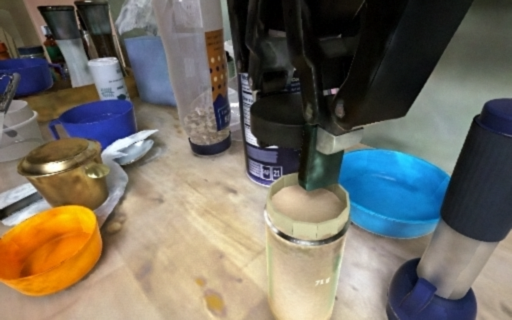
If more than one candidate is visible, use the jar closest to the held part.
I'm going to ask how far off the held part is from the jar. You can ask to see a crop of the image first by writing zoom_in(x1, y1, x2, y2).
zoom_in(190, 40, 390, 240)
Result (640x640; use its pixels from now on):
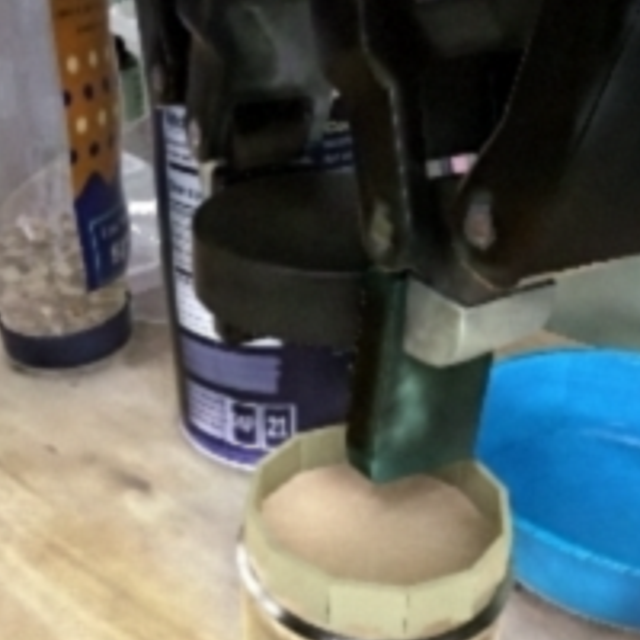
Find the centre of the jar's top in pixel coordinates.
(375, 496)
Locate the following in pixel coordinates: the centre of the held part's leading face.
(331, 282)
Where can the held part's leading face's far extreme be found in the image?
(338, 230)
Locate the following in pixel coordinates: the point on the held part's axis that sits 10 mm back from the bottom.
(334, 230)
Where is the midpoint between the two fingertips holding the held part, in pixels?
(327, 401)
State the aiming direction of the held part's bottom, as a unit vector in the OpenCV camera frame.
[0.03, 0.85, 0.53]
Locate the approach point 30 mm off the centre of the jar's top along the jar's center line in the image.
(389, 341)
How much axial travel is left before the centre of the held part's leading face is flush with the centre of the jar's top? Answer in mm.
26.6 mm
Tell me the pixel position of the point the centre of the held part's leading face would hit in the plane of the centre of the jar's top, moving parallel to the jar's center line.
(325, 405)
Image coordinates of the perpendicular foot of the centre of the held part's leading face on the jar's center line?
(388, 360)
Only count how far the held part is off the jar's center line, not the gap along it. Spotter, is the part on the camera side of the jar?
No
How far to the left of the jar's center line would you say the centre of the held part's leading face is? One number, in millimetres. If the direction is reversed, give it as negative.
+10.0
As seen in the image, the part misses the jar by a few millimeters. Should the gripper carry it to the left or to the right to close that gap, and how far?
To the right, 10.0 mm
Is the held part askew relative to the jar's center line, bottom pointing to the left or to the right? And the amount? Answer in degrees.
0°
